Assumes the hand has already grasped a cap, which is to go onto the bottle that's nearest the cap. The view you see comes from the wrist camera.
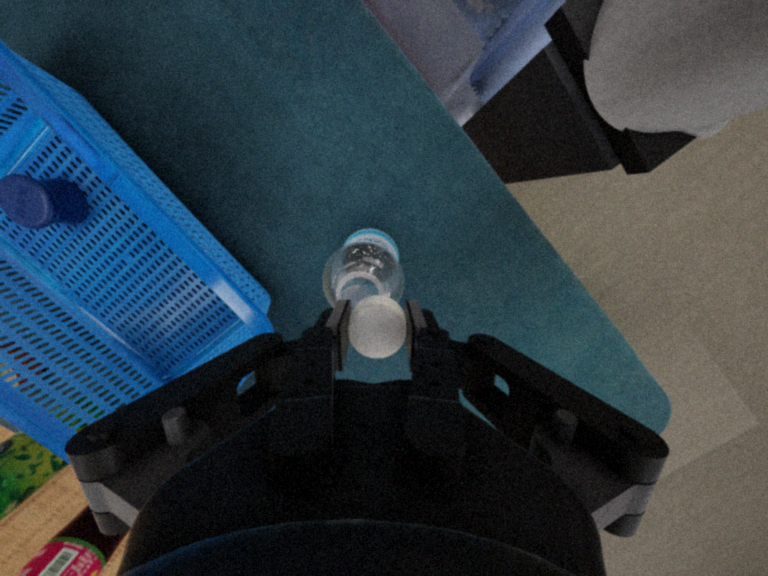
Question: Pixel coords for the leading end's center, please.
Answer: (377, 321)
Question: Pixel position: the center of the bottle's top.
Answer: (357, 305)
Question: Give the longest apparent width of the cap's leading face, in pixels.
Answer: 55 px
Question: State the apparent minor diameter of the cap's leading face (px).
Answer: 53 px
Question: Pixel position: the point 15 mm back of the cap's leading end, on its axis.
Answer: (377, 330)
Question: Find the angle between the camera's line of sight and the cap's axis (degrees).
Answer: 18°
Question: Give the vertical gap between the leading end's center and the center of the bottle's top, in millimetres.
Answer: 10 mm
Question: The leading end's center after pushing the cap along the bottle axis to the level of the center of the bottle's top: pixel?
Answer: (378, 314)
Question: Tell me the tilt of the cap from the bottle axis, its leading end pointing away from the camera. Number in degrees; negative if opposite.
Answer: 7
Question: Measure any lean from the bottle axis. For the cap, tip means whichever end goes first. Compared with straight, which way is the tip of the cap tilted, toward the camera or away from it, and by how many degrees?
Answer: Away from the camera, 7°
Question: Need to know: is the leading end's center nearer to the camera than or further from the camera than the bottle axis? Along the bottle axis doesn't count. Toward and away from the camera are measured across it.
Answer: Further
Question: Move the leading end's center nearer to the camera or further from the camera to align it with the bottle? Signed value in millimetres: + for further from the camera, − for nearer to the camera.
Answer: -4
